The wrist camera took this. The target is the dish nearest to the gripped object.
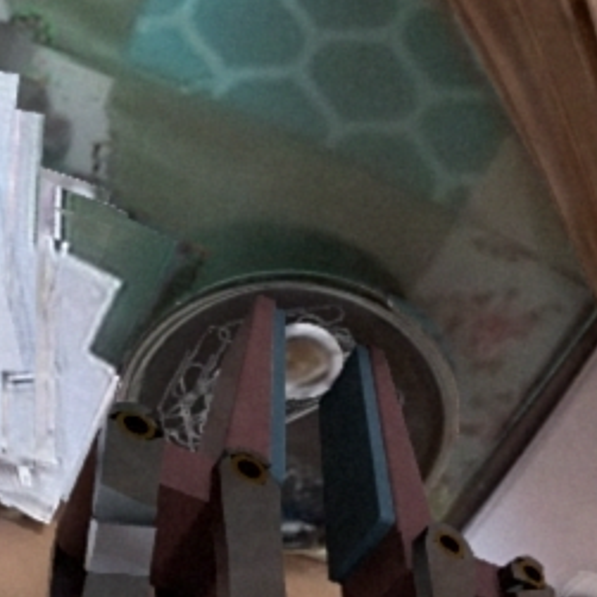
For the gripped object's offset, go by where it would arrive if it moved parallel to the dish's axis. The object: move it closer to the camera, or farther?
Farther
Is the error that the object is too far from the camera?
No
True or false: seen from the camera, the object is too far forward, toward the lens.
True
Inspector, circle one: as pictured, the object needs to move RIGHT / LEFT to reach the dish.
Left
